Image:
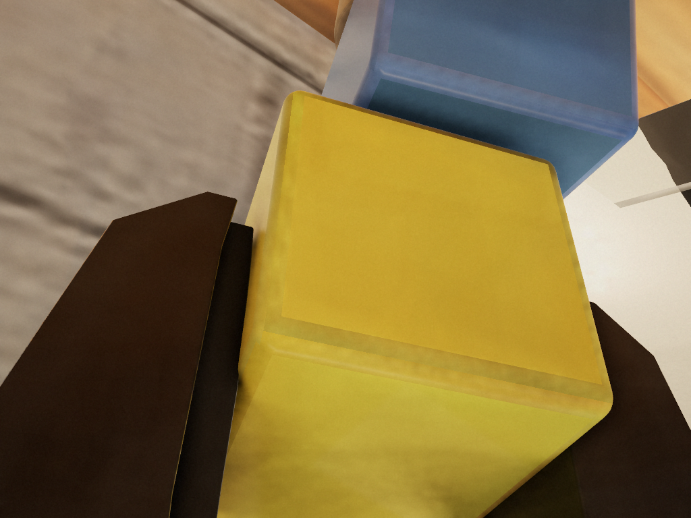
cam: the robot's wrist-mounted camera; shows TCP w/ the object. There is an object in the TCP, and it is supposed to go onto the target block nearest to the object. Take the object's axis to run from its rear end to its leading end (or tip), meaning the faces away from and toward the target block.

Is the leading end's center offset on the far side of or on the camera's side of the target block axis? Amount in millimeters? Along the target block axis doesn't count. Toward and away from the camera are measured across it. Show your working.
Leading end at (336, 300), target block at (416, 226)
Gap along the axis ≈ 12.2 mm
Pushed straight on, it lands at (349, 214)
Its miss has a component of 3.8 px towards the camera
Scale that way ≈ 3.44 px/mm
Offset = 3.8 / 3.44 = 1.1 mm
So: Camera's side, 1.1 mm
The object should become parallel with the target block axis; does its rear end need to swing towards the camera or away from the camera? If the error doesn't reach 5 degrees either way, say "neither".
Away
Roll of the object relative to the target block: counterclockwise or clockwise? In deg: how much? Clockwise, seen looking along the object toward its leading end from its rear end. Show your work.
Across its leading end, its midline runs from (226, 276) to (439, 323)
Matched to the target block, that would run from (225, 279) to (441, 319)
So it's rolled about 3° clockwise
So: Clockwise, 3 degrees
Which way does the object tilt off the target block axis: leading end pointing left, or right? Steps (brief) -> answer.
Leading end at (336, 300)
20 mm back along its center line: (329, 447)
If it were straight, that would be at (312, 462)
The difference has a component of 17.4 px right
At about 9.01 px/mm, that's 17.4 / 9.01 = 1.9 mm
Its rear end leans asin(1.9 / 20) = 5° that way, so its leading end points left
So: Left
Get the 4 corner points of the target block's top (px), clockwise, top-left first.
(373, 63), (648, 137), (439, 314), (277, 279)
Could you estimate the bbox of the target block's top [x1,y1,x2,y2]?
[277, 63, 648, 314]
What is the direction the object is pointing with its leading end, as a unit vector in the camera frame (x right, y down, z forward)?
[0.03, -0.75, 0.66]
